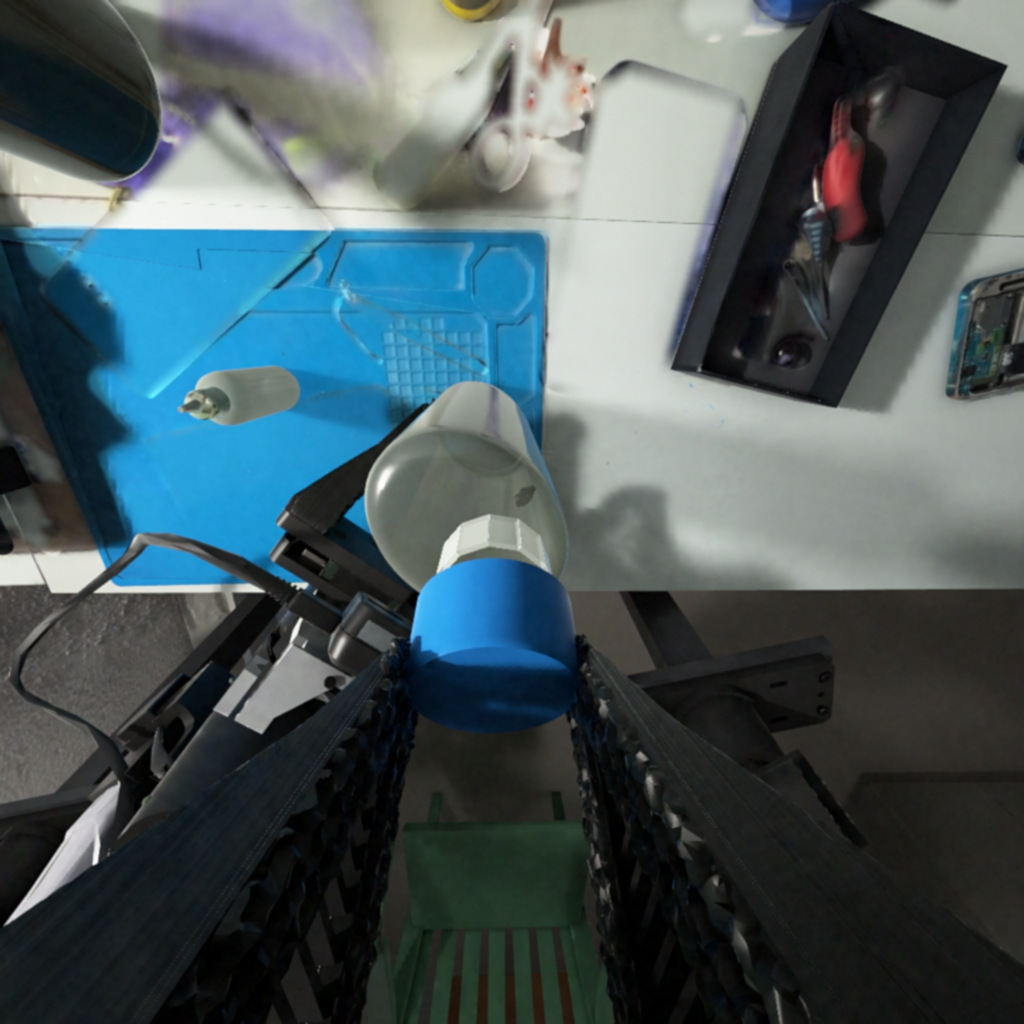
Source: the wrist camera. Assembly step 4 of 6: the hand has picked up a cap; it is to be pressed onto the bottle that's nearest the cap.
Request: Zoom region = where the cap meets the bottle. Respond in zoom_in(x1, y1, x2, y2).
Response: zoom_in(370, 490, 610, 730)
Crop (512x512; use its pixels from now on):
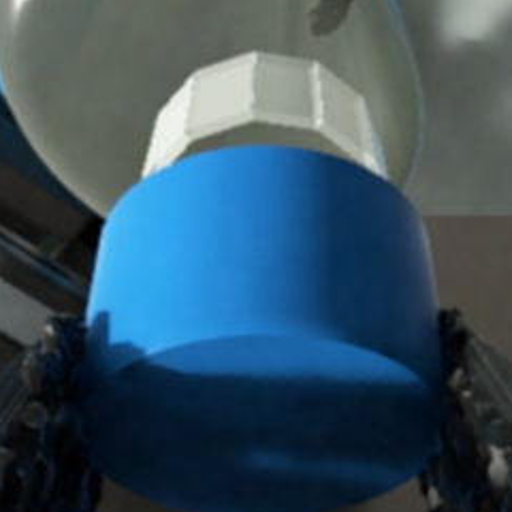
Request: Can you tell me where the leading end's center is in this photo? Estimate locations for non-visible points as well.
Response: [265, 259]
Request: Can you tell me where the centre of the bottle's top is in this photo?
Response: [264, 227]
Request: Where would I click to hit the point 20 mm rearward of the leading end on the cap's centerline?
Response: [264, 424]
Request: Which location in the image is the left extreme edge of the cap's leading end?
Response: [100, 259]
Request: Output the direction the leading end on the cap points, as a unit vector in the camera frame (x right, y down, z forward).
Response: [-0.03, -0.64, 0.77]
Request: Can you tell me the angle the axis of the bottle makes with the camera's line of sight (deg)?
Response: 34°
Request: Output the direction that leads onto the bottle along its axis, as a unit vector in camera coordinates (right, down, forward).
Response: [-0.03, -0.38, 0.93]
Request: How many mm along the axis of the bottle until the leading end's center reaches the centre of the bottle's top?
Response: 6.6 mm
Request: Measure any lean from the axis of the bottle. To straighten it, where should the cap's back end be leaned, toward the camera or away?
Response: It should be leaned toward the camera.
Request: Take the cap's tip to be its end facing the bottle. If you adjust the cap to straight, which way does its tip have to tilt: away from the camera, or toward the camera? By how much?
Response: Away from the camera, 17 degrees
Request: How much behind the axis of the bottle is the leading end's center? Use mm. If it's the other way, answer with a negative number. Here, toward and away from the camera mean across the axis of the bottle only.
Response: 0.0
